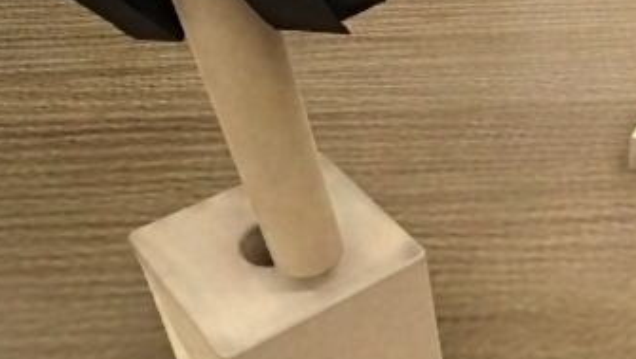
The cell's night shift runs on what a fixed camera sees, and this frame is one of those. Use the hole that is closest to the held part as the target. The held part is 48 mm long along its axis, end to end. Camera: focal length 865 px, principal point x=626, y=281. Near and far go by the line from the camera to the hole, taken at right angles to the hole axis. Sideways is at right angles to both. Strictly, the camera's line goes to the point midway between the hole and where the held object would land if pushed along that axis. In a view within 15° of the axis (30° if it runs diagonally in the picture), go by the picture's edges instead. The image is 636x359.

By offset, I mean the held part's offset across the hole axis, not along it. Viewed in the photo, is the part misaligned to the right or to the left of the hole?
Right

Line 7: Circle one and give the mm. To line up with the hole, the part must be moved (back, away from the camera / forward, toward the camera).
Back, away from the camera, 6.8 mm

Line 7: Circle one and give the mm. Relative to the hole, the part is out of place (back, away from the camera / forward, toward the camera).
Forward, toward the camera, 6.8 mm

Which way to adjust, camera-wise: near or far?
Far.
